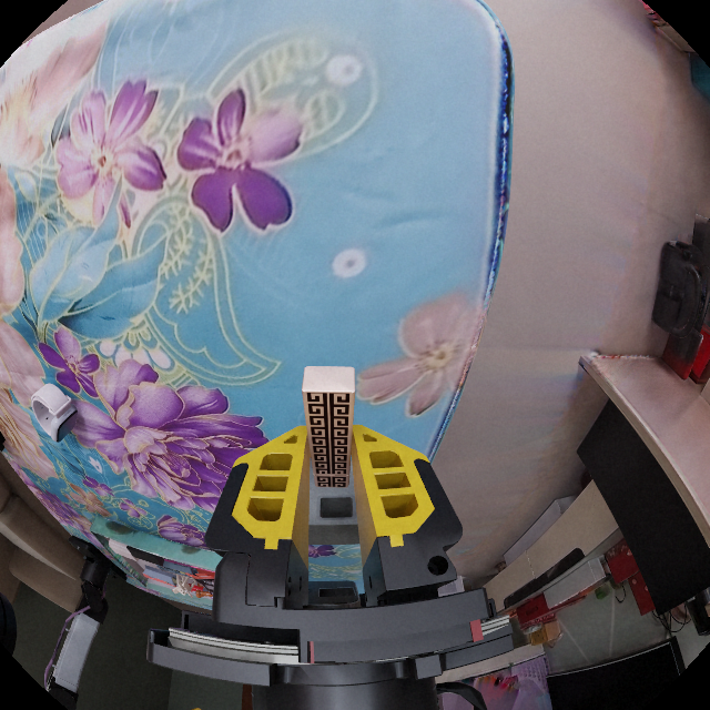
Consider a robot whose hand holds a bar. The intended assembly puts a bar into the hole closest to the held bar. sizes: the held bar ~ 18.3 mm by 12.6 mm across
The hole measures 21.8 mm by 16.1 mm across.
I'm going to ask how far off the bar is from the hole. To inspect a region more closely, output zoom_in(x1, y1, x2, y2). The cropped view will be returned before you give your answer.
zoom_in(240, 360, 460, 580)
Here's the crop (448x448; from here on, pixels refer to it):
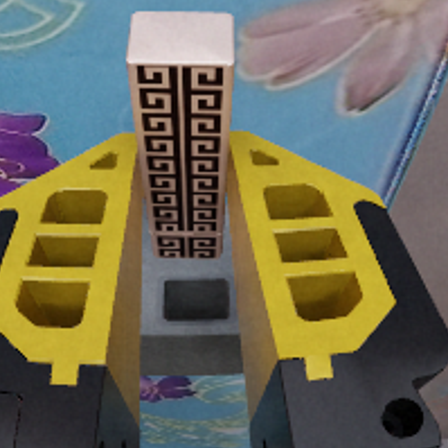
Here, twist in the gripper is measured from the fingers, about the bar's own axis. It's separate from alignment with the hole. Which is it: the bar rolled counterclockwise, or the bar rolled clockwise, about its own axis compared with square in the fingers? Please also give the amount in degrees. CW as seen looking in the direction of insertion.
3° clockwise
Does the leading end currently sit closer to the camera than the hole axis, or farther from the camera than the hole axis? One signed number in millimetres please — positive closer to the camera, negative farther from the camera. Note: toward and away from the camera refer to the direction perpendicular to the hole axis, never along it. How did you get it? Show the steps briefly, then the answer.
Leading end at (187,240), hole at (196,299)
Gap along the axis ≈ 45.5 mm
Pushed straight in, it lands at (191,318)
Its miss has a component of 18.9 px closer to the camera
Scale that way ≈ 2.59 px/mm
Offset = 18.9 / 2.59 = 7.3 mm
Final answer: +7.3
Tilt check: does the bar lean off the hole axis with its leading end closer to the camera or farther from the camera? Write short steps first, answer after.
Leading end at (187,240)
50 mm back along its center line: (182,136)
If it were straight, that would be at (180,105)
The difference has a component of 28.0 px closer to the camera
At about 3.3 px/mm, that's 28.0 / 3.3 = 8.5 mm
Its back end leans asin(8.5 / 50) = 10° that way, so its leading end points farther from the camera
Final answer: farther
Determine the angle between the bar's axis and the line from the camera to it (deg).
25
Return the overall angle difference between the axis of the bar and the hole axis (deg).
10
